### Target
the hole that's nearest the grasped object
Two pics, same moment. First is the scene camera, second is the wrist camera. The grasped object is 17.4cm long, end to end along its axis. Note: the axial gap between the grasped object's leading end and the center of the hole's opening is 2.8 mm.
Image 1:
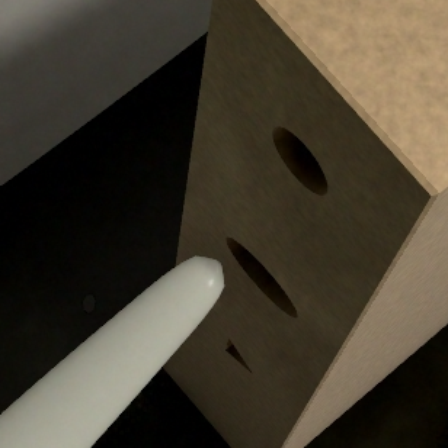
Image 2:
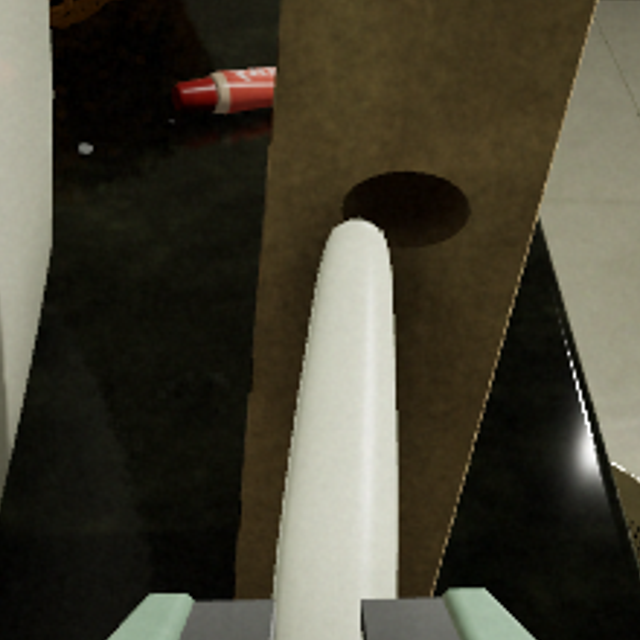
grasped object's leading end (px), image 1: [218, 262]
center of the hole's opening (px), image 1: [261, 277]
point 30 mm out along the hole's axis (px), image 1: [62, 430]
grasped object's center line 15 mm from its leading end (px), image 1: [135, 344]
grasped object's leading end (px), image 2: [358, 220]
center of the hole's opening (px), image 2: [405, 210]
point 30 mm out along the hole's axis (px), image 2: [403, 367]
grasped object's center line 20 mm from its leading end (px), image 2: [347, 390]
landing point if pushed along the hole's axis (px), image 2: [359, 208]
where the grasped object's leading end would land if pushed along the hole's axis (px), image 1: [235, 249]

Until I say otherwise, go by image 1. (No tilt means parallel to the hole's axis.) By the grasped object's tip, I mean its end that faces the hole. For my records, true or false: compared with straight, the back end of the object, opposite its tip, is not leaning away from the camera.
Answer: False

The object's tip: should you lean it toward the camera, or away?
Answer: away

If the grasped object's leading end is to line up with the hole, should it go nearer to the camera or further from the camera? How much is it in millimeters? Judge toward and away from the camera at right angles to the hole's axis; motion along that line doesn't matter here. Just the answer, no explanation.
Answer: 1 mm nearer

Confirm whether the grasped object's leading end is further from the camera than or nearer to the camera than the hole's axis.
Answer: further

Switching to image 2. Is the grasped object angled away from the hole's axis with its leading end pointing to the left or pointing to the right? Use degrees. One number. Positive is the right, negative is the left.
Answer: 1

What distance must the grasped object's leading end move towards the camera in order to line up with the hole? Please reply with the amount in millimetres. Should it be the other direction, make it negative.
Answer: 0
